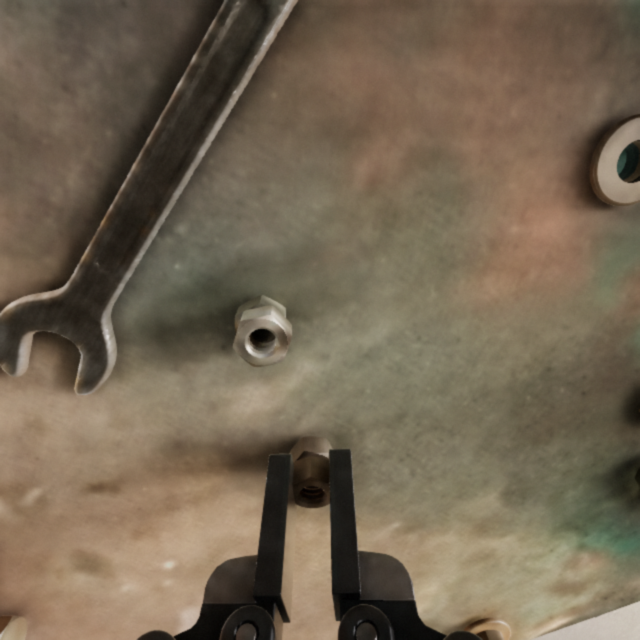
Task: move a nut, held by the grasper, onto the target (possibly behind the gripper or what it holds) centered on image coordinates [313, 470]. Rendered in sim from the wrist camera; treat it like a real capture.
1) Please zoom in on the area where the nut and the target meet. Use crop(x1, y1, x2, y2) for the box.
crop(260, 420, 360, 520)
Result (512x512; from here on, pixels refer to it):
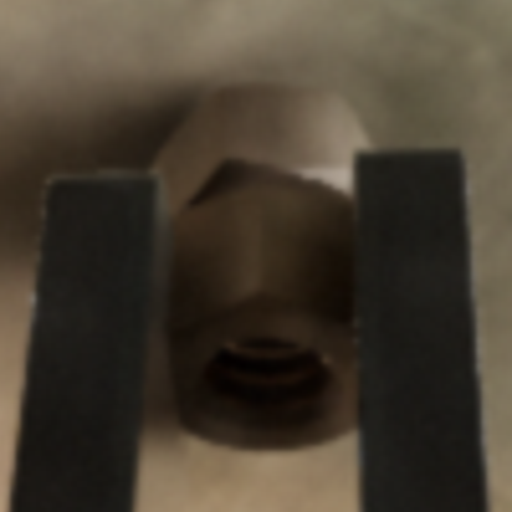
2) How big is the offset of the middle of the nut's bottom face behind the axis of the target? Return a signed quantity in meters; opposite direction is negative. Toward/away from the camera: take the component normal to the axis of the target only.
-0.0033
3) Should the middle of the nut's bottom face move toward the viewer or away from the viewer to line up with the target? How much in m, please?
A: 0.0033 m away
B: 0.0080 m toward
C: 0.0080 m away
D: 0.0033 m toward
A
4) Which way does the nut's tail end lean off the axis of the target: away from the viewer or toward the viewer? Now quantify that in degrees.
Away, 10.9°
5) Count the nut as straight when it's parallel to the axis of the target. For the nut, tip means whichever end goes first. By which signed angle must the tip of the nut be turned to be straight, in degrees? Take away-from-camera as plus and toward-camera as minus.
+10.9°
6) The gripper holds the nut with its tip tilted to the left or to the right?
The tip is tilted to the right.
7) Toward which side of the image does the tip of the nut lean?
Right
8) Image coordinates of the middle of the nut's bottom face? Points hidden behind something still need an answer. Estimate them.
[269, 259]
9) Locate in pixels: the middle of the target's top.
[273, 257]
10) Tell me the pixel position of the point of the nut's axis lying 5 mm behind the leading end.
[268, 329]
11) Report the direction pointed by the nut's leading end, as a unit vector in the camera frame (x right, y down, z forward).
[0.00, -0.54, 0.84]
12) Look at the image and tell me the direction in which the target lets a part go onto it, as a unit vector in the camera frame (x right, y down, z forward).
[-0.06, -0.37, 0.93]
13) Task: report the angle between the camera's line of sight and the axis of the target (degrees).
43.0°
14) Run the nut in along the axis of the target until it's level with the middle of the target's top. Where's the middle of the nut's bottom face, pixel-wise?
[267, 218]
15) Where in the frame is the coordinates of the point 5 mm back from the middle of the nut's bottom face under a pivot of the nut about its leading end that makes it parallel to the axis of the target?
[273, 318]
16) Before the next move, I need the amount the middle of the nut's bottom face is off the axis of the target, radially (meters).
0.0034 m
